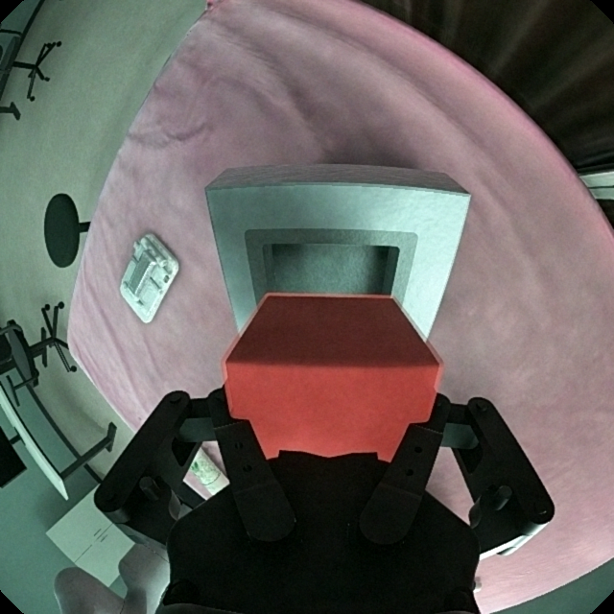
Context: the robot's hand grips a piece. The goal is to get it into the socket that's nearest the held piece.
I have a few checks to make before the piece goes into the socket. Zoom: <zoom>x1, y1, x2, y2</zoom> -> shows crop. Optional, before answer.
<zoom>180, 180, 560, 560</zoom>
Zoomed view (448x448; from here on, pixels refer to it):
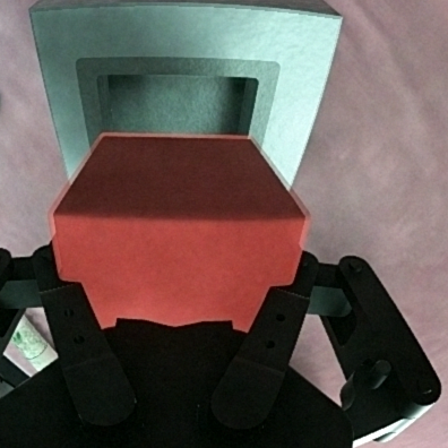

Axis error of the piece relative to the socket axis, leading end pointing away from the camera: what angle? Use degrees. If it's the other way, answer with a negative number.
22

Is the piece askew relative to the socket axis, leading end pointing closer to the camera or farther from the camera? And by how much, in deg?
Farther, 22°

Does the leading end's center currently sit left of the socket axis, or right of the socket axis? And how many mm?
Left, 0.1 mm

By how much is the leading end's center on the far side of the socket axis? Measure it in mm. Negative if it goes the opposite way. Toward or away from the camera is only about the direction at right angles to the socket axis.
18.7

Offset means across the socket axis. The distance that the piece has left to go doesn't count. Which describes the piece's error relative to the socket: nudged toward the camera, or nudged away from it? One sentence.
It's nudged away from the camera.

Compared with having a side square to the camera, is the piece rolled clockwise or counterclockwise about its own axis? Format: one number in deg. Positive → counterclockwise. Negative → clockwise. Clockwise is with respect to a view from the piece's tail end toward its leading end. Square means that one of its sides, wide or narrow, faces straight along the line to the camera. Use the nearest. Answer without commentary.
-1

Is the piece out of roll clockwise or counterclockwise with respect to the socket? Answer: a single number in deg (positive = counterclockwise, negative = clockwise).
0

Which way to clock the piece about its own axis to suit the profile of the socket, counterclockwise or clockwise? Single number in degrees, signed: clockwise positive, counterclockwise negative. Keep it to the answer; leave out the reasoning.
0
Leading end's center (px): (175, 203)
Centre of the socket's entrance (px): (176, 138)
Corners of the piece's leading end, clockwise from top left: (99, 131), (254, 134), (237, 260), (107, 257)
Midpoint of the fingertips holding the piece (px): (175, 215)
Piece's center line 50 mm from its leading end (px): (174, 269)
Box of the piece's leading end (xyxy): [99, 131, 254, 260]
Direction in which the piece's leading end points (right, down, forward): [0.07, -0.33, 0.94]
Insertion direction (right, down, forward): [0.06, -0.67, 0.74]
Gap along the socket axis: 25.7 mm
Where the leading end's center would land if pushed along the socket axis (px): (175, 165)
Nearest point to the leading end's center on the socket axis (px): (175, 176)
